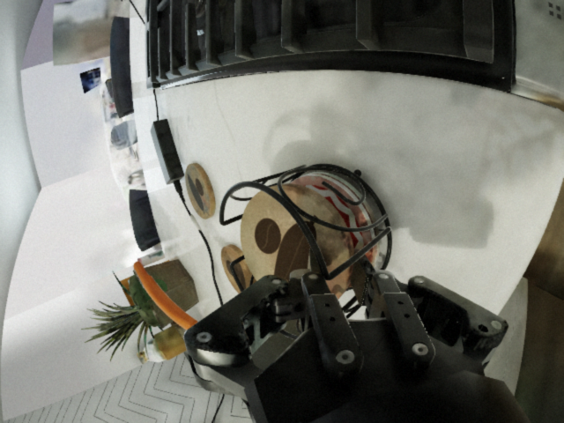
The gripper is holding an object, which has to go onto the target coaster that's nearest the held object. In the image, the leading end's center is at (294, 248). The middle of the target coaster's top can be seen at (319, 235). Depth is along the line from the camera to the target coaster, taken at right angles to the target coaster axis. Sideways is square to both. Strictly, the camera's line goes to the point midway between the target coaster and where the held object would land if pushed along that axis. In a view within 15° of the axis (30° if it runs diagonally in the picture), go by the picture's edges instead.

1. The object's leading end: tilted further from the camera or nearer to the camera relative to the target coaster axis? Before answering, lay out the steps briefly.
Leading end at (294, 248)
10 mm back along its center line: (286, 253)
If it were straight, that would be at (284, 254)
The difference has a component of 1.7 px nearer to the camera
At about 0.75 px/mm, that's 1.7 / 0.75 = 2.3 mm
Its back end leans asin(2.3 / 10) = 13° that way, so its leading end points further from the camera
Answer: Further
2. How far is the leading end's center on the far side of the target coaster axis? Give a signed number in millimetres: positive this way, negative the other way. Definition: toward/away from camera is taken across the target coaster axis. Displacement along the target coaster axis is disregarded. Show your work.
Leading end at (294, 248), target coaster at (319, 235)
Gap along the axis ≈ 28.7 mm
Pushed straight on, it lands at (318, 234)
Its miss has a component of 0.4 px nearer to the camera
Scale that way ≈ 0.81 px/mm
Offset = 0.4 / 0.81 = 0.5 mm
Answer: -0.5
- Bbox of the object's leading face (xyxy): [247, 183, 354, 305]
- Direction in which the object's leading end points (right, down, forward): [0.62, -0.22, 0.76]
